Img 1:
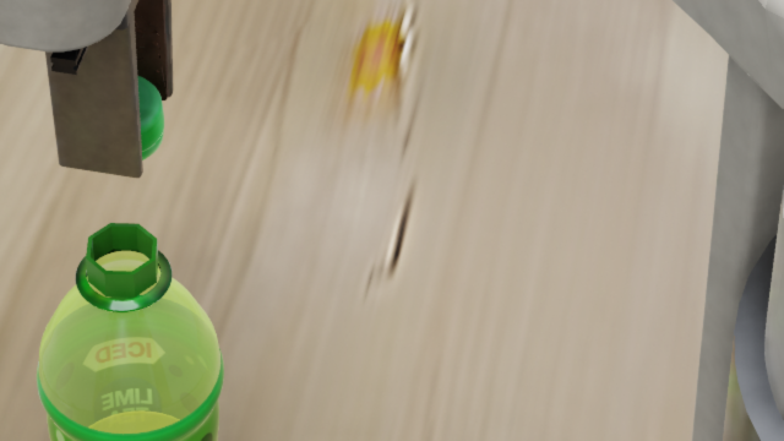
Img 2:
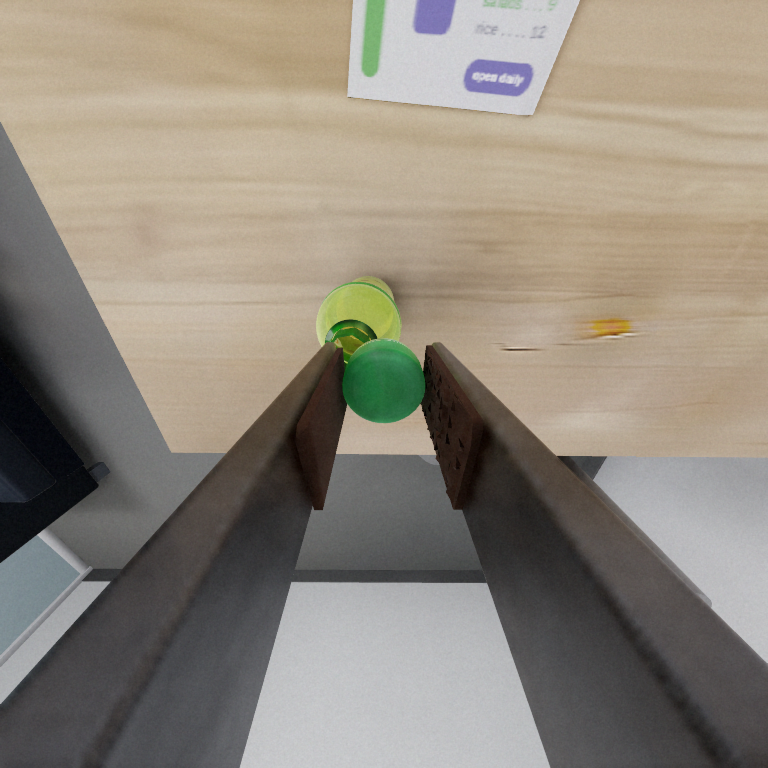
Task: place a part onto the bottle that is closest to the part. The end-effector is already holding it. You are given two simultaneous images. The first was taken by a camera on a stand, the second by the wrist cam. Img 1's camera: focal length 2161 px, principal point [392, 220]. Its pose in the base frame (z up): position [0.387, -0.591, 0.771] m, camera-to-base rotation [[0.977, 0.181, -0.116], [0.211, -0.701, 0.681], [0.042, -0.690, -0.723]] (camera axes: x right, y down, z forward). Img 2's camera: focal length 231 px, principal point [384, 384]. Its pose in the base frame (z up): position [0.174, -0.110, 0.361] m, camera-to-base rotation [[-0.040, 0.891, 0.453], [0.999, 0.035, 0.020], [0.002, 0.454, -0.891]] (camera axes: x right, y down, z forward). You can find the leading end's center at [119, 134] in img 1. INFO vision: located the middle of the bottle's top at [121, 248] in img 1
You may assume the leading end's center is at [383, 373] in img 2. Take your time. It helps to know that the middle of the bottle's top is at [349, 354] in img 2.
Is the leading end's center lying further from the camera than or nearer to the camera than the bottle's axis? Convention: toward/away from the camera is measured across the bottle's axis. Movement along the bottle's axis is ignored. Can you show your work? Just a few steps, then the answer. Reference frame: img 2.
Img 2: leading end at [383, 373], bottle at [349, 354]
Img 1: leading end at [119, 134], bottle at [121, 248]
Let g be the gap along the axis, d the offset away from img 2's camera, and s the offset to the right in img 2
s ≈ 17.3 mm
In img 2 it looks 1.9 mm out along the axis: 0.36 g + 0.92 d - 0.17 s = 1.9
In img 1 it looks 37.1 mm out along the axis: 0.68 g - 0.37 d + 0.63 s = 37.1
Solving: g = 34.1 mm, d = -8.1 mm
Answer: Nearer
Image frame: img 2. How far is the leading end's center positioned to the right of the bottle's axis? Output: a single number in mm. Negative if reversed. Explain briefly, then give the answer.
Leading end at [383, 373], bottle at [349, 354]
Gap along the axis ≈ 33.9 mm
Pushed straight on, it lands at [383, 347]
Its miss has a component of 32.3 px to the right
Scale that way ≈ 1.86 px/mm
Offset = 32.3 / 1.86 = 17.4 mm
Answer: 17.4
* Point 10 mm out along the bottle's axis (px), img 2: [346, 361]
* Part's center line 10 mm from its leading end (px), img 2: [383, 384]
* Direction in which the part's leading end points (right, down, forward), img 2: [-0.01, -0.44, 0.90]
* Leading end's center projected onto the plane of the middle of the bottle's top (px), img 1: [124, 206]
